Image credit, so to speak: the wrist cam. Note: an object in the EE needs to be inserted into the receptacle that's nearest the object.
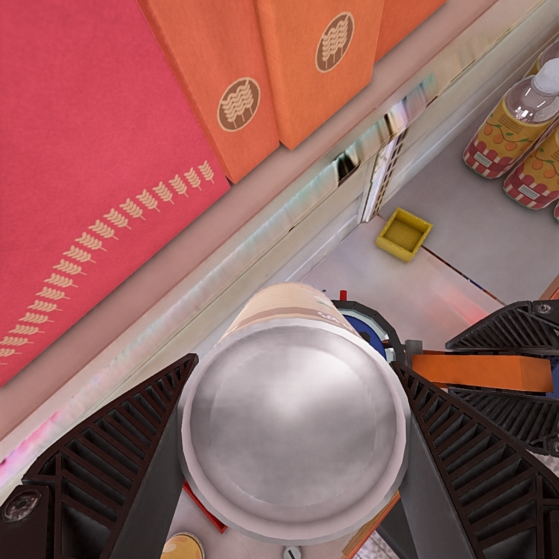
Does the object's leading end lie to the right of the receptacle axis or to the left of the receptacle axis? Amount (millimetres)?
left, 30.2 mm

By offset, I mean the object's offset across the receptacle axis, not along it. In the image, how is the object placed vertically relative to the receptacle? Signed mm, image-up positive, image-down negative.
+15.2 mm

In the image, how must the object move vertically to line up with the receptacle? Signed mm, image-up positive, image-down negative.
-15.2 mm

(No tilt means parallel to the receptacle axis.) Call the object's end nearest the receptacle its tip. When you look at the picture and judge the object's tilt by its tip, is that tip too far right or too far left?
The tip is too far left.

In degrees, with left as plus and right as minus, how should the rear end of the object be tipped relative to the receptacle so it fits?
+5°

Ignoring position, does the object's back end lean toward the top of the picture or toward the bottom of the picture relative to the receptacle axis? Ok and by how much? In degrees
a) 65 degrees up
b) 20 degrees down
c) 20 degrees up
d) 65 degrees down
b

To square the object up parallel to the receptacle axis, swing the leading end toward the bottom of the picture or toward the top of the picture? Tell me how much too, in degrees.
down, 20 degrees

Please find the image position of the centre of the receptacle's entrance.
x=341, y=360

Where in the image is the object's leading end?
x=289, y=333

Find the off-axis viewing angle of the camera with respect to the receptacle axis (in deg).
3 degrees

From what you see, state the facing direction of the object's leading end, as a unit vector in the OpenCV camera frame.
[0.02, -0.09, 1.00]

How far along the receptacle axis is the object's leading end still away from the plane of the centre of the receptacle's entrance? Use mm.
Unclear when looking along the axis: probably 20 to 43 mm. A side view would help.

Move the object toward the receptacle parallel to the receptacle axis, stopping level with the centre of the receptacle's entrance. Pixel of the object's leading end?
x=292, y=336

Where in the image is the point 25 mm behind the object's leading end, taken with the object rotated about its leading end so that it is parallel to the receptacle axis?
x=284, y=328

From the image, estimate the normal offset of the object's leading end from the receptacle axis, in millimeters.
33.8 mm

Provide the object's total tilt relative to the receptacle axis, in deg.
21 degrees
